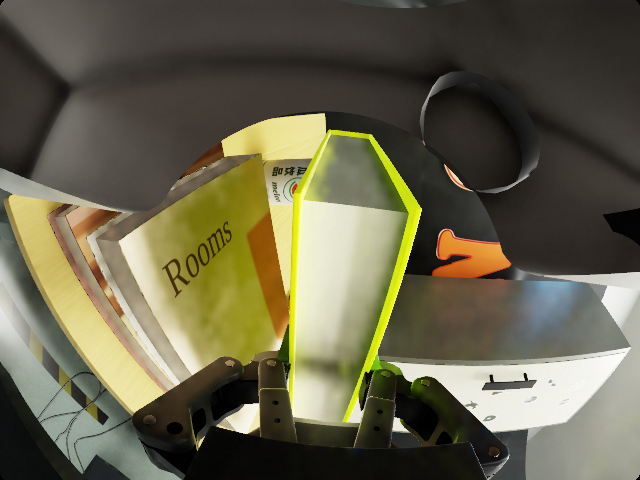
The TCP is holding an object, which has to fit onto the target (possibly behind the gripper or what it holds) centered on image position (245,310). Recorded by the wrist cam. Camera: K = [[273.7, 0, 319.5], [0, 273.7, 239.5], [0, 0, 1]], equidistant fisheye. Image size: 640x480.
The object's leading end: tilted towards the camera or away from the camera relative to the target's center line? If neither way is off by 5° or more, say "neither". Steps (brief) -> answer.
If it were straight, the object would be seen about 74° from end-on
It's seen about 87° from end-on
Its rear end leans 87 - 74 = 13° away from the camera, so its leading end points towards the camera
Answer: Towards
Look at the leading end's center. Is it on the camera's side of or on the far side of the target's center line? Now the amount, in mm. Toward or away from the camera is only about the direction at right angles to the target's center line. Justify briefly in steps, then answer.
Leading end at (307, 298), target at (245, 310)
Gap along the axis ≈ 58.7 mm
Pushed straight on, it lands at (243, 289)
Its miss has a component of 5.4 px towards the camera
Scale that way ≈ 0.54 px/mm
Offset = 5.4 / 0.54 = 10.0 mm
Answer: Camera's side, 10.0 mm
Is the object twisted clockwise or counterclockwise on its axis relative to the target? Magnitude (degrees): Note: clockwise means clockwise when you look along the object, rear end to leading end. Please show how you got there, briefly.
Across its leading end, its midline runs from (301, 376) to (319, 144)
Matched to the target, that would run from (302, 374) to (319, 145)
So it's rolled about 1° clockwise
Answer: Clockwise, 1°
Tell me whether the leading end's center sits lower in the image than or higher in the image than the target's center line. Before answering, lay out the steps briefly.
Leading end at (307, 298), target at (245, 310)
Gap along the axis ≈ 58.7 mm
Pushed straight on, it lands at (243, 289)
Its miss has a component of 20.0 px up in the image
Scale that way ≈ 1.11 px/mm
Offset = 20.0 / 1.11 = 18.0 mm
Answer: Higher
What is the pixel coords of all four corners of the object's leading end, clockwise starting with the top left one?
(328, 129), (310, 321), (289, 450), (293, 192)
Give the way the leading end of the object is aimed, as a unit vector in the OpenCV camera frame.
[-0.99, -0.12, 0.04]
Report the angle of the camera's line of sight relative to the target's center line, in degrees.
62°
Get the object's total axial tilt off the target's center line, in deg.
13°
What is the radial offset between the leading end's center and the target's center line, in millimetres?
20.6 mm
